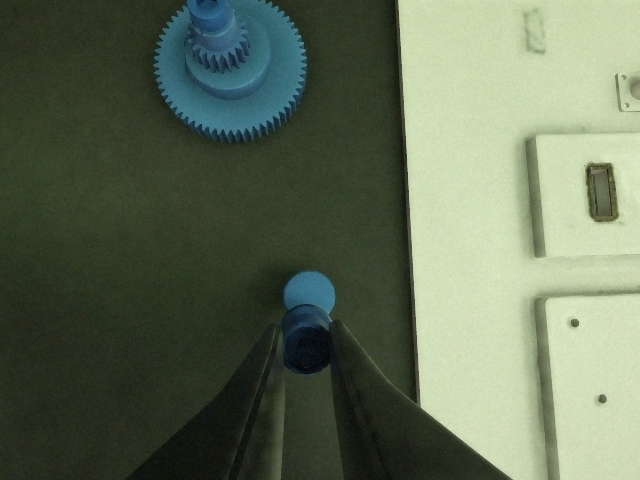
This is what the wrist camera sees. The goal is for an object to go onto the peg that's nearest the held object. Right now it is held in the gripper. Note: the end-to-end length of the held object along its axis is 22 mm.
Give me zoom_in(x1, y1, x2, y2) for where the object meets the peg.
zoom_in(190, 260, 370, 440)
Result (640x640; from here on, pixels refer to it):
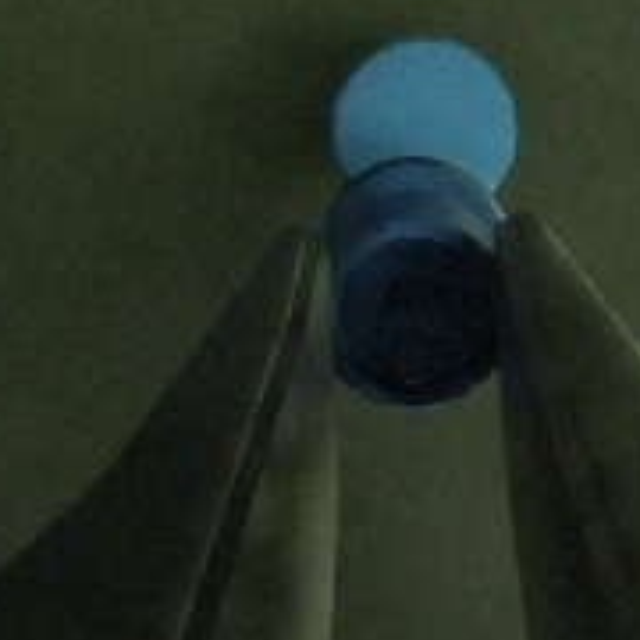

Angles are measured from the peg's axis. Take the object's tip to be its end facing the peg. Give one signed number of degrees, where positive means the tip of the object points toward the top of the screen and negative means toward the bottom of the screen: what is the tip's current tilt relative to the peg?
13

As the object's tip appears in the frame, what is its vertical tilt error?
Tip tilted up

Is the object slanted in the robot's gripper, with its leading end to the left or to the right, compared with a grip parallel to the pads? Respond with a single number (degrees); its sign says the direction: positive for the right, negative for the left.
0

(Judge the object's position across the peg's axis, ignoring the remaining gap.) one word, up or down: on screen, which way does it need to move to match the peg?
up

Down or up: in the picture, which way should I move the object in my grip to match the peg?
up

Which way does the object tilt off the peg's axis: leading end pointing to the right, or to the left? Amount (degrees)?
0°
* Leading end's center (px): (413,247)
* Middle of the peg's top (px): (424,129)
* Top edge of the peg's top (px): (424,36)
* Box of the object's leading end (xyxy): [318, 154, 508, 339]
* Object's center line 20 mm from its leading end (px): (415,344)
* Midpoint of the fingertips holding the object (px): (405,258)
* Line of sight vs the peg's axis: 1°
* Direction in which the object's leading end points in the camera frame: [-0.03, -0.12, 0.99]
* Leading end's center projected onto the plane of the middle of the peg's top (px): (411,231)
